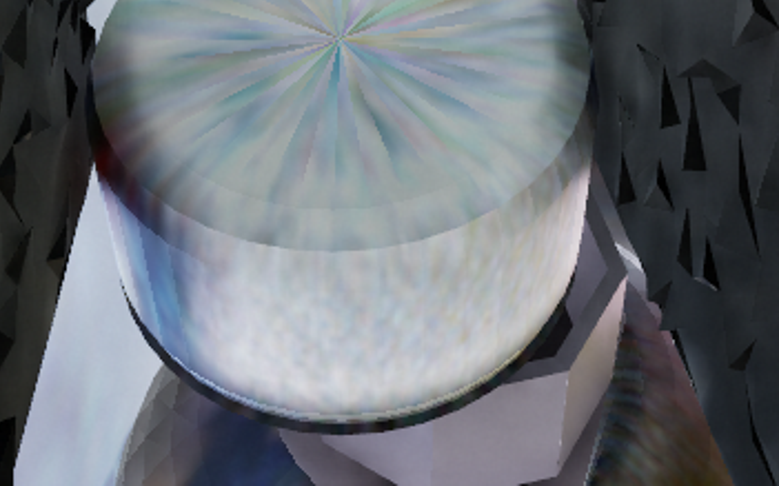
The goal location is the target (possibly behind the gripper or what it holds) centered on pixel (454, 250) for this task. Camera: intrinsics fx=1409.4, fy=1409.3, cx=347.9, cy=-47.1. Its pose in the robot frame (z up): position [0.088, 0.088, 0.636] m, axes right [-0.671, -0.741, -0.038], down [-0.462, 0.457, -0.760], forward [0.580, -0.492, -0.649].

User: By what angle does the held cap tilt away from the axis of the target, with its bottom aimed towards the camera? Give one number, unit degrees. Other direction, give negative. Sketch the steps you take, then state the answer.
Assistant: If it were straight, the held cap would be seen about 39° from end-on
It's seen about 37° from end-on
Its top leans 39 - 37 = 2° nearer to the camera, so its bottom points further from the camera
=> -2
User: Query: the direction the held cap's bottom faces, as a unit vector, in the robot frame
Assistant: [0.02, -0.01, -1.00]
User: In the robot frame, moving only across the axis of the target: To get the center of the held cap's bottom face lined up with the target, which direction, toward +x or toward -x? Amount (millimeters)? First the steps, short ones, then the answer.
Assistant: Move to the right ≈ 7.9 mm, along [-0.68, -0.73, 0.00]
Move further from the camera ≈ 6.6 mm, along [0.73, -0.68, 0.00]
x: 7.9 × -0.68 + 6.6 × 0.73 = -0.6 mm
=> -x, 0.6 mm
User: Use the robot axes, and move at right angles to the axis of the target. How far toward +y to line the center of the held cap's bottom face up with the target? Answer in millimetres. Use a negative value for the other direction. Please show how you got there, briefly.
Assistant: Move to the right ≈ 7.9 mm, along [-0.68, -0.73, 0.00]
Move further from the camera ≈ 6.6 mm, along [0.73, -0.68, 0.00]
y: 7.9 × -0.73 + 6.6 × -0.68 = -10.3 mm
=> -10.3
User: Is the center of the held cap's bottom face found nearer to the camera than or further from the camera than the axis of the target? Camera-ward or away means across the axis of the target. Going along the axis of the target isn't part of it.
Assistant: Nearer
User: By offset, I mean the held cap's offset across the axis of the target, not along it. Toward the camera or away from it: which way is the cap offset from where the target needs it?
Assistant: Toward
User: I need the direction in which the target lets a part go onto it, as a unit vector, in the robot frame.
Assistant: [0.00, 0.00, -1.00]
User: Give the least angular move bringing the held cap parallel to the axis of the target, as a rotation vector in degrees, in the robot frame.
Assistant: [1, 1, 0]
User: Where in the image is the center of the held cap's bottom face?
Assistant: x=347, y=224
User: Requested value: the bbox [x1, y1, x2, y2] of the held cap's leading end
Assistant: [118, 59, 578, 434]
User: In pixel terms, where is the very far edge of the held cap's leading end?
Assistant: x=350, y=58
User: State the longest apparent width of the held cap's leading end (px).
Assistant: 460 px
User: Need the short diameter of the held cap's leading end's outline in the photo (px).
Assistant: 373 px
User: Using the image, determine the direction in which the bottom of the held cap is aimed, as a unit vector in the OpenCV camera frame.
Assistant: [0.03, 0.75, 0.67]
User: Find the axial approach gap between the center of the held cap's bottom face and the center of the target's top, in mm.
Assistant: 11.6 mm
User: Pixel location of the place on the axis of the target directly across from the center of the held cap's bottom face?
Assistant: x=456, y=151
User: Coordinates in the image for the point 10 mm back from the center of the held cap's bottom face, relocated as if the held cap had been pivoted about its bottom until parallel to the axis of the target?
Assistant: x=341, y=127
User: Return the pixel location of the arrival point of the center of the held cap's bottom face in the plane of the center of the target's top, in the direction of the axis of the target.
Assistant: x=353, y=322
